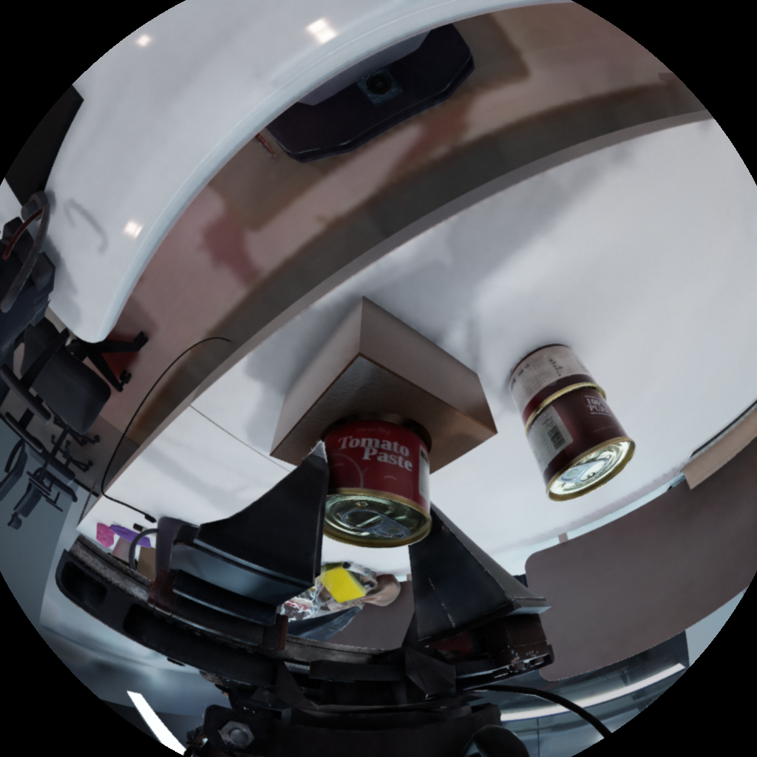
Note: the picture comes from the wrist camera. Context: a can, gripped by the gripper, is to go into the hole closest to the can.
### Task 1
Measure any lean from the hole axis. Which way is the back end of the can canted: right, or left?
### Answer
It's canted left.
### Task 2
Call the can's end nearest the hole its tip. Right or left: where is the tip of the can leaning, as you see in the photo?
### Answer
right
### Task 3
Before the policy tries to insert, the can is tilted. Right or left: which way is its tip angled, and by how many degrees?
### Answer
Right, 6 degrees
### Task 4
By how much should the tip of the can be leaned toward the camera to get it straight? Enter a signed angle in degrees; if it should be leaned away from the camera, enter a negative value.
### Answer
6°
